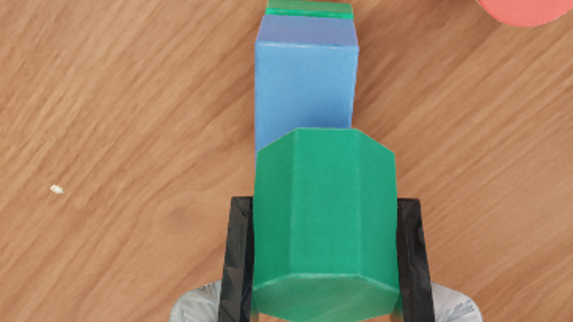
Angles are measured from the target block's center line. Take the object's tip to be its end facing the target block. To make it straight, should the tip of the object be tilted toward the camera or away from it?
The tip should be tilted 29° away from the camera.
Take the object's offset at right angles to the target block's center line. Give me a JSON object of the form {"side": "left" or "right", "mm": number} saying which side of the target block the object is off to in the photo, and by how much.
{"side": "right", "mm": 7}
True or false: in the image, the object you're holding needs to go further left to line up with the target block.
True
